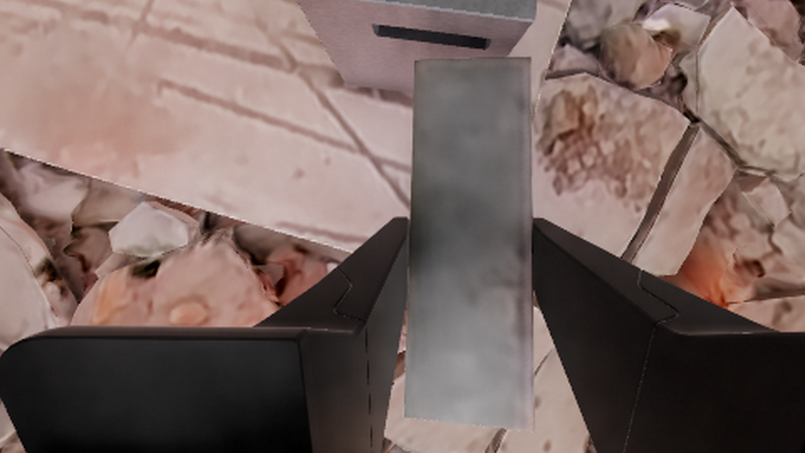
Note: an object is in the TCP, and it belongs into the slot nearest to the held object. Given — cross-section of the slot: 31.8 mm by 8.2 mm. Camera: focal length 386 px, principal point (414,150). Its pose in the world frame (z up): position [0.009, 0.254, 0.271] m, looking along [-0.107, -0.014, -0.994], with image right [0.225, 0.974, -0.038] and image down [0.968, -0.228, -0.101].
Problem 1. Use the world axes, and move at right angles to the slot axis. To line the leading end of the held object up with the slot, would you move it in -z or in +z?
+z
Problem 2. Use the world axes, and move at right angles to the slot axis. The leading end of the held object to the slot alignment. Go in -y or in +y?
-y
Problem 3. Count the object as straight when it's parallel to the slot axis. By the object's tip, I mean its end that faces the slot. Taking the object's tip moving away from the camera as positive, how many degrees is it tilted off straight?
-6°
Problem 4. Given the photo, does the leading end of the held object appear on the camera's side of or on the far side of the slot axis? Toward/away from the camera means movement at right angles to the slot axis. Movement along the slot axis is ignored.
far side
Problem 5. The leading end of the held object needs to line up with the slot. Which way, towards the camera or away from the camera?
towards
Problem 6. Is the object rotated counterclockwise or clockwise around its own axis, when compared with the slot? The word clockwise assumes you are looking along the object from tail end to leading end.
counterclockwise
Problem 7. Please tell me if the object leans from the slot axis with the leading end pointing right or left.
left
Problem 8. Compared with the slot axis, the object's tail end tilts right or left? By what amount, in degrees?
right, 6°
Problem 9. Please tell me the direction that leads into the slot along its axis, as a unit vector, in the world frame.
[-0.94, 0.34, 0.00]
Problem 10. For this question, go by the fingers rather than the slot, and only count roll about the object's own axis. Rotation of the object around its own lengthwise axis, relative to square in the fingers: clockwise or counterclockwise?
counterclockwise
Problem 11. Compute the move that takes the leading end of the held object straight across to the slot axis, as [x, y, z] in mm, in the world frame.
[-4.0, -10.9, 2.6]
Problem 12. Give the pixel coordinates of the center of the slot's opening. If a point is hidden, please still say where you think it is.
(431,37)
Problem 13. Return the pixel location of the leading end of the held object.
(472,59)
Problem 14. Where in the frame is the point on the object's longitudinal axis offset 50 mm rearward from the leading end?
(470,243)
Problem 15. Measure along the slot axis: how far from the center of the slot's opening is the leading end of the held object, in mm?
3.9 mm
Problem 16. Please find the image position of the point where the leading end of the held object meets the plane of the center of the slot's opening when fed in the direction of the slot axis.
(473,45)
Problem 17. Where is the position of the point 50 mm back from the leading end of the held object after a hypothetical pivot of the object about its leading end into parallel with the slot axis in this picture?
(451,245)
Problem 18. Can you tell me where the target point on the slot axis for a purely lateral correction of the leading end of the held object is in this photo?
(429,51)
